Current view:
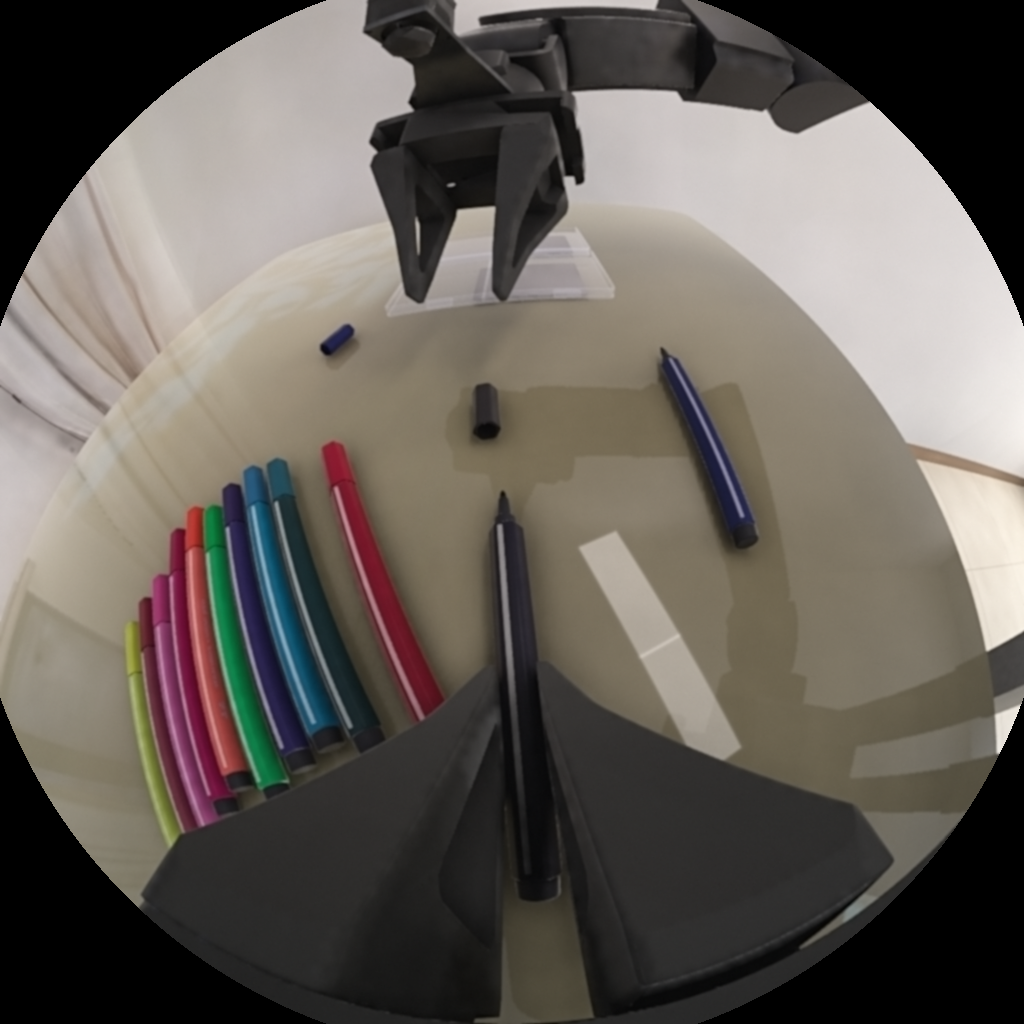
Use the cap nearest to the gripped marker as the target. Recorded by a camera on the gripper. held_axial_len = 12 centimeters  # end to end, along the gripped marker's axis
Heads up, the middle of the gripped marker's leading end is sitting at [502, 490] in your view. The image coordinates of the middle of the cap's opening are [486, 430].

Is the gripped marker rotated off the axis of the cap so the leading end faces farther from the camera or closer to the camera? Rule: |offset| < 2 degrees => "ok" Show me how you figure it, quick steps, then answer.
If it were straight, the gripped marker would be seen about 52° from end-on
It's seen about 46° from end-on
Its tail end leans 52 - 46 = 6° closer to the camera, so its leading end points farther from the camera
So: Farther
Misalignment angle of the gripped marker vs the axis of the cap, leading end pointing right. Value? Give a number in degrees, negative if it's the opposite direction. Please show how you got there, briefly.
Leading end at [502, 490]
50 mm back along its center line: [514, 626]
If it were straight, that would be at [515, 633]
The difference has a component of 0.8 px left
At about 3.72 px/mm, that's 0.8 / 3.72 = 0.2 mm
Its tail end leans asin(0.2 / 50) = 0° that way
So: 0
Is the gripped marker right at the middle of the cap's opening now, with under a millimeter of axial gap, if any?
No
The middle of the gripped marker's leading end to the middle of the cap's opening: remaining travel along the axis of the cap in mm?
31.0 mm
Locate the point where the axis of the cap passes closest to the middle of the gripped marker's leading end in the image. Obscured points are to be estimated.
[490, 492]
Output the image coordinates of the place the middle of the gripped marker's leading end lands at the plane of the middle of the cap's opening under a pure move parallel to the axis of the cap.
[497, 429]
